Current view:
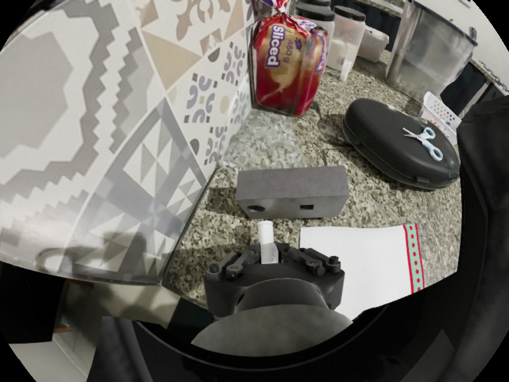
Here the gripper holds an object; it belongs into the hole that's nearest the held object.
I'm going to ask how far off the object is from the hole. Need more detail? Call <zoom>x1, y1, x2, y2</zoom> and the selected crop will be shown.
<zoom>210, 190, 310, 290</zoom>
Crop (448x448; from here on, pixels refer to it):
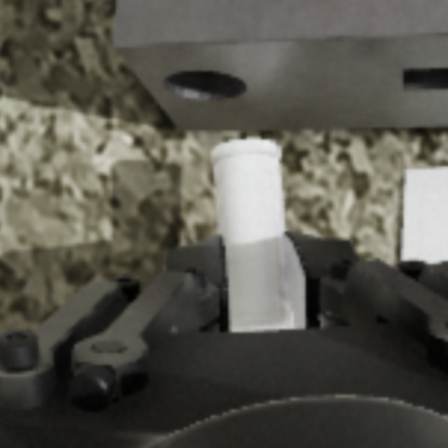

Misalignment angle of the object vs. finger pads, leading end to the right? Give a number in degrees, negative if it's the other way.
-1

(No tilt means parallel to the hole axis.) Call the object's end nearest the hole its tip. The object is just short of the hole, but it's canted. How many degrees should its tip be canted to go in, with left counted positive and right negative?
-7°

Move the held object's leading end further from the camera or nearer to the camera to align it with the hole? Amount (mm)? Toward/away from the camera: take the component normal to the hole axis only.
Hard to tell from this view: probably between 4.0 mm nearer and 6.0 mm further. I'd look again from closer, or from another side.

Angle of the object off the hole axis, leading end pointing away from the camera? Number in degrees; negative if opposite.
2
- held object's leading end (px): (245, 148)
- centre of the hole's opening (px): (204, 85)
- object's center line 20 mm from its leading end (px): (251, 221)
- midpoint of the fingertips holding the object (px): (251, 241)
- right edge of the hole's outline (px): (247, 88)
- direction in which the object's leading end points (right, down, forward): [-0.06, -0.89, 0.45]
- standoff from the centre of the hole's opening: 16.4 mm
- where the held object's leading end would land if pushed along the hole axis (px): (247, 91)
